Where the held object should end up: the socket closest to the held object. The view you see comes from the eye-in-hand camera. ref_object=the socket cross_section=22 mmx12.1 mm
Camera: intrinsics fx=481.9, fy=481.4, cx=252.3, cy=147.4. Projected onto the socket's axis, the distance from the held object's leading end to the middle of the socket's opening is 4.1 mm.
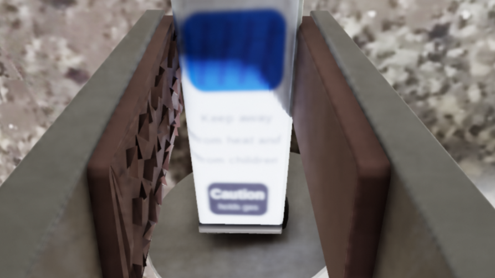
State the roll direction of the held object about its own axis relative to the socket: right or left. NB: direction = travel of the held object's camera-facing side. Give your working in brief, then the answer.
Across its leading end, its midline runs from [200, 217] to [280, 219]
Matched to the socket, that would run from [201, 214] to [280, 222]
So it's rolled about 6° right
Answer: right

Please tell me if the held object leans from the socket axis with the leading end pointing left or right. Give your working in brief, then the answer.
Leading end at [240, 218]
50 mm back along its center line: [243, 28]
If it were straight, that would be at [184, 32]
The difference has a component of 57.0 px right
At about 5.44 px/mm, that's 57.0 / 5.44 = 10.5 mm
Its back end leans asin(10.5 / 50) = 12° that way, so its leading end points left
Answer: left

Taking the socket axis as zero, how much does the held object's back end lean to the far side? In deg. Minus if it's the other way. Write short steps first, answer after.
If it were straight, the held object would be seen about 45° from end-on
It's seen about 43° from end-on
Its back end leans 45 - 43 = 2° to the near side, so its leading end points to the far side
Answer: -2

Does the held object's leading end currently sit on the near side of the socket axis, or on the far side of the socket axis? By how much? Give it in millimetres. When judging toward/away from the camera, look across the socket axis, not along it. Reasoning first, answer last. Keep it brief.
Leading end at [240, 218], socket at [246, 214]
Gap along the axis ≈ 4.1 mm
Pushed straight in, it lands at [244, 229]
Its miss has a component of 13.5 px to the near side
Scale that way ≈ 2.8 px/mm
Offset = 13.5 / 2.8 = 4.8 mm
Answer: 4.8 mm to the near side

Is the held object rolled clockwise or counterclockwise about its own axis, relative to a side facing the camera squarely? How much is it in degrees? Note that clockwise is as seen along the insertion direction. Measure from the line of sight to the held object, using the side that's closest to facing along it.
1° clockwise

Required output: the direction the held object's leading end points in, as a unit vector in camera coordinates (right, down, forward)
[-0.03, 0.79, 0.62]

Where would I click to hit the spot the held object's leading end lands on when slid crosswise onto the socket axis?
[243, 203]
